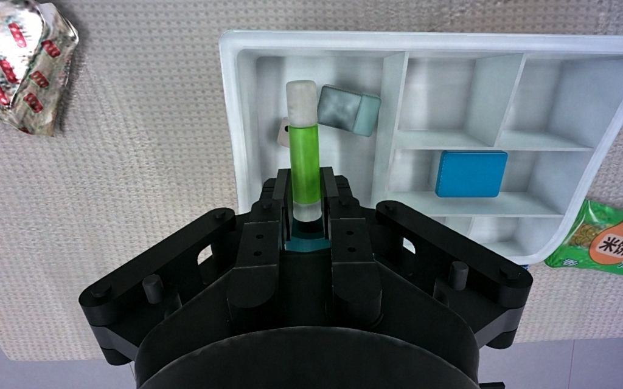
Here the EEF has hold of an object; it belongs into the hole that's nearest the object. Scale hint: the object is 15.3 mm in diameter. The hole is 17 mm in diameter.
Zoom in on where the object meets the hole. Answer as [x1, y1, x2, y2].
[240, 110, 410, 280]
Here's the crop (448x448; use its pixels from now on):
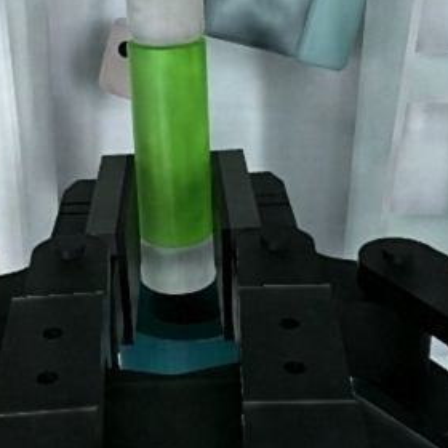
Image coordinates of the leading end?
[178, 277]
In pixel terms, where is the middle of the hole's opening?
[188, 303]
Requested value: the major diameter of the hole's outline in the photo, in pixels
83 px
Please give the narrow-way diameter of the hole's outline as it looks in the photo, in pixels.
40 px
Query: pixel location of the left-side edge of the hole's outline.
[147, 305]
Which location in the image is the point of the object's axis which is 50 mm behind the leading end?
[166, 37]
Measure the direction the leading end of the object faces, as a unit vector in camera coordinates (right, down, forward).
[0.04, 0.91, 0.41]
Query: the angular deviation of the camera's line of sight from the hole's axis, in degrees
61°
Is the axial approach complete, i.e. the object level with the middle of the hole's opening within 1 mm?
no
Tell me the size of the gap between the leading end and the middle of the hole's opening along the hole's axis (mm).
4.1 mm
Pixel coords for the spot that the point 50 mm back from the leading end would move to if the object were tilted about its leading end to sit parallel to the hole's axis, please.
[167, 37]
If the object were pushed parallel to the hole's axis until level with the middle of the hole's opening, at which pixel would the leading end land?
[179, 295]
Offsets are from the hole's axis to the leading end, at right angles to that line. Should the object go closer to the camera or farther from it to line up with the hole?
Closer
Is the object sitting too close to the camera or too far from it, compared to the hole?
Too far
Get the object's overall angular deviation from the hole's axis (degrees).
1°
